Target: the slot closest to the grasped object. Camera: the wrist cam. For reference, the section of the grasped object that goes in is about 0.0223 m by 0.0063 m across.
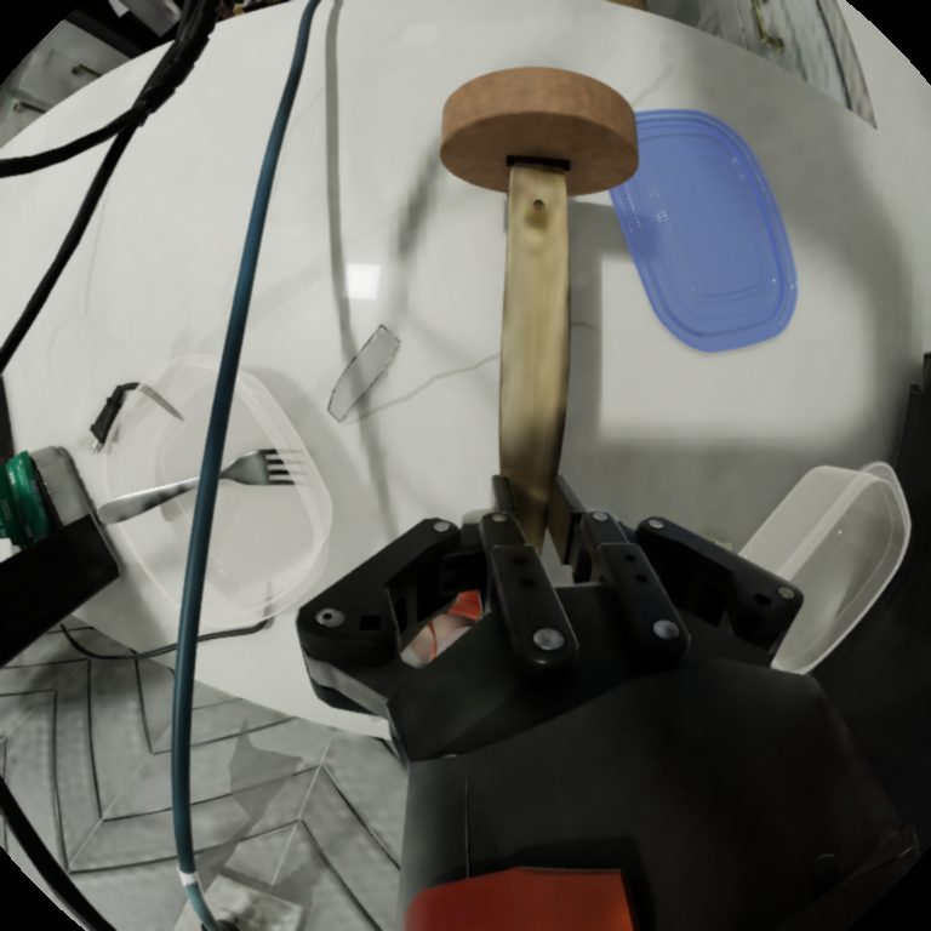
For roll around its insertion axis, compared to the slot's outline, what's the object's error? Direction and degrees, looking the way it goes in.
Clockwise 5°

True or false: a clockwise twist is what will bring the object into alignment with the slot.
False

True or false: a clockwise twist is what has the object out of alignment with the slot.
True
